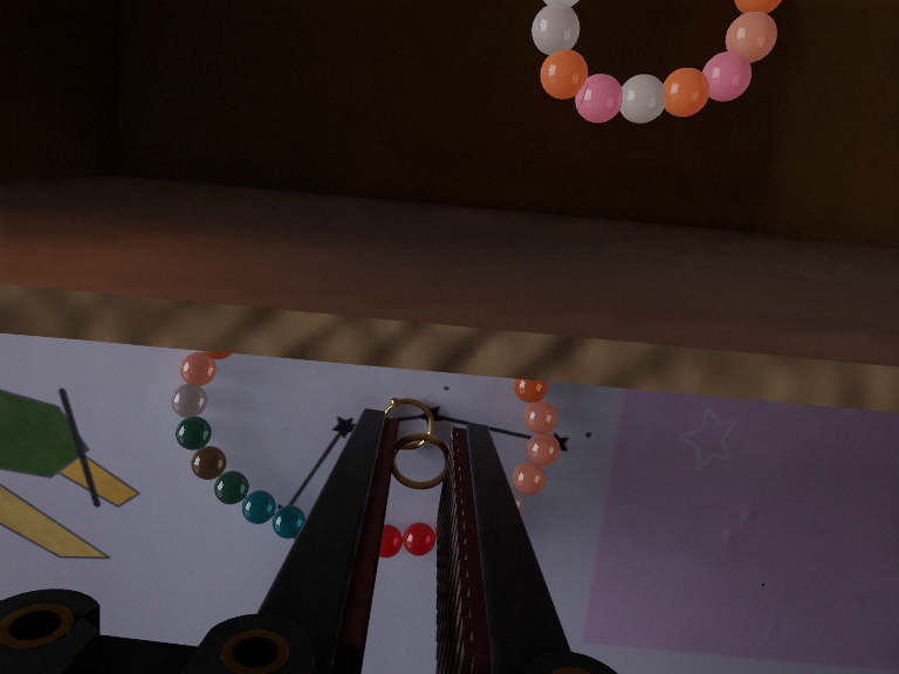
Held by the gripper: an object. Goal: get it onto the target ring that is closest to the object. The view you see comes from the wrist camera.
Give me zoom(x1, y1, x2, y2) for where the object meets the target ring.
zoom(340, 380, 480, 520)
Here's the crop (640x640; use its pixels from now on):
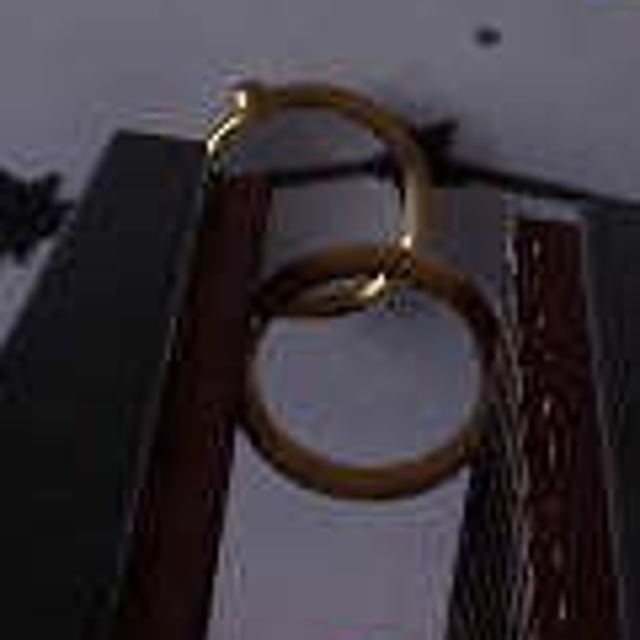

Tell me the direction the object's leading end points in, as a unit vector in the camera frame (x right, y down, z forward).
[0.00, -0.33, 0.94]

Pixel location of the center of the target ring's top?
(303, 202)

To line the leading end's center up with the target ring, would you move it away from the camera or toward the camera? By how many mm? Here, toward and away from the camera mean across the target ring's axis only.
toward, 0.4 mm

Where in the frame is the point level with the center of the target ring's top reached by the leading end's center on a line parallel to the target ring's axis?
(387, 219)

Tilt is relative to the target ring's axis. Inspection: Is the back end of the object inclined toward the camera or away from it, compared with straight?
The back end is inclined 7° away from the camera.

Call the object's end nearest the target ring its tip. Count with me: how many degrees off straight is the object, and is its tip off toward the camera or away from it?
7 degrees, toward the camera.

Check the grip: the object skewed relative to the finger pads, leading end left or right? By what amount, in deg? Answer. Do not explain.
0 degrees

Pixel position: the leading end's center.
(377, 358)

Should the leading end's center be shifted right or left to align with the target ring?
left

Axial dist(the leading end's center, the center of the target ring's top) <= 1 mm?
no

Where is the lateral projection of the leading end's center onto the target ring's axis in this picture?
(283, 340)

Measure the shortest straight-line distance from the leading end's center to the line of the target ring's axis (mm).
4.4 mm
